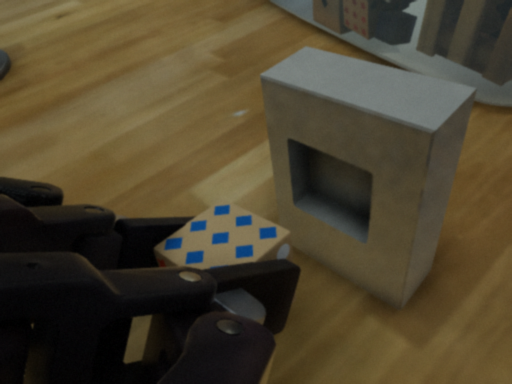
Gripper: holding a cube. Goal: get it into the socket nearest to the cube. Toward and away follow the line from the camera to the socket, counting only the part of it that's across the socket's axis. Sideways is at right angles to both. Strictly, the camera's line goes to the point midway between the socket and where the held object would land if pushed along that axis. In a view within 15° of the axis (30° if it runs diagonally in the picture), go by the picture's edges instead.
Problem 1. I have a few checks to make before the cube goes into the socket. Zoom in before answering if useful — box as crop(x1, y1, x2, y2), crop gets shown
crop(130, 84, 430, 384)
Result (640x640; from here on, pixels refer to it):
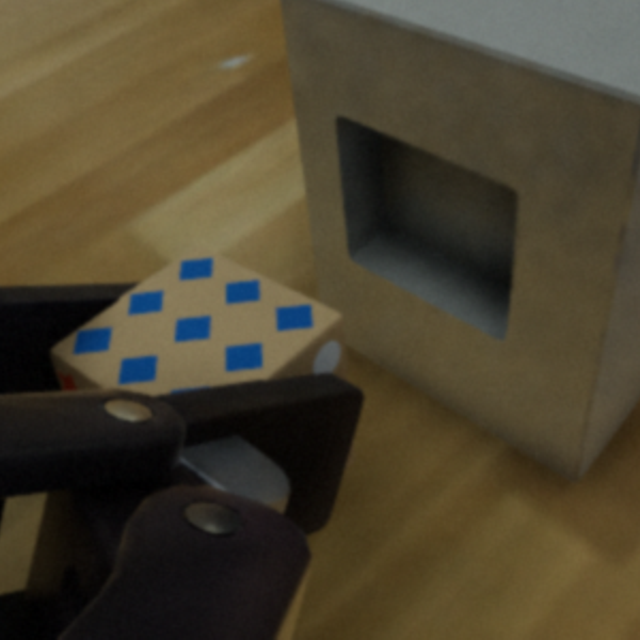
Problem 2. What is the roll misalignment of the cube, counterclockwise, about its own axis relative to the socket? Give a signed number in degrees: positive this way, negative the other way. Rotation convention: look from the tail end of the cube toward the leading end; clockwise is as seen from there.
5.3
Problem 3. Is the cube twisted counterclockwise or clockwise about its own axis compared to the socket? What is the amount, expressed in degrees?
5.3 degrees counterclockwise
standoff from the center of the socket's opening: 29 mm
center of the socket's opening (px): (421, 229)
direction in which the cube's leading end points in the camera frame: [0.70, -0.47, 0.54]
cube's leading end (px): (281, 348)
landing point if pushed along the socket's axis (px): (393, 245)
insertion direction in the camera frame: [0.68, -0.56, 0.48]
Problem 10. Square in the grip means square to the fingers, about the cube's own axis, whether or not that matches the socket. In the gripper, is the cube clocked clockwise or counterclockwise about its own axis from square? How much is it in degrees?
0.6 degrees clockwise
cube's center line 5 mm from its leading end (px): (258, 366)
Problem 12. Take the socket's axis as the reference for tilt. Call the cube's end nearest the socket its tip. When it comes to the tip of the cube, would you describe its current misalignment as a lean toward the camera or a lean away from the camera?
Away
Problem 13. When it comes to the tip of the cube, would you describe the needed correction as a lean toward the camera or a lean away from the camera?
Toward
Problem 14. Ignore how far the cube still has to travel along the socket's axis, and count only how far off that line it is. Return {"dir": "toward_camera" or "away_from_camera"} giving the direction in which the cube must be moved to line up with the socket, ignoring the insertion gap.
{"dir": "toward_camera"}
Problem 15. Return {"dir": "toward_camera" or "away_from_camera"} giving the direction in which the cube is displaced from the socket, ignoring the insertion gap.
{"dir": "away_from_camera"}
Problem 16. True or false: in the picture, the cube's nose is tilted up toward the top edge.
False
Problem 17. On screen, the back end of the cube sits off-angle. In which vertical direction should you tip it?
Down
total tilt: 6.2 degrees
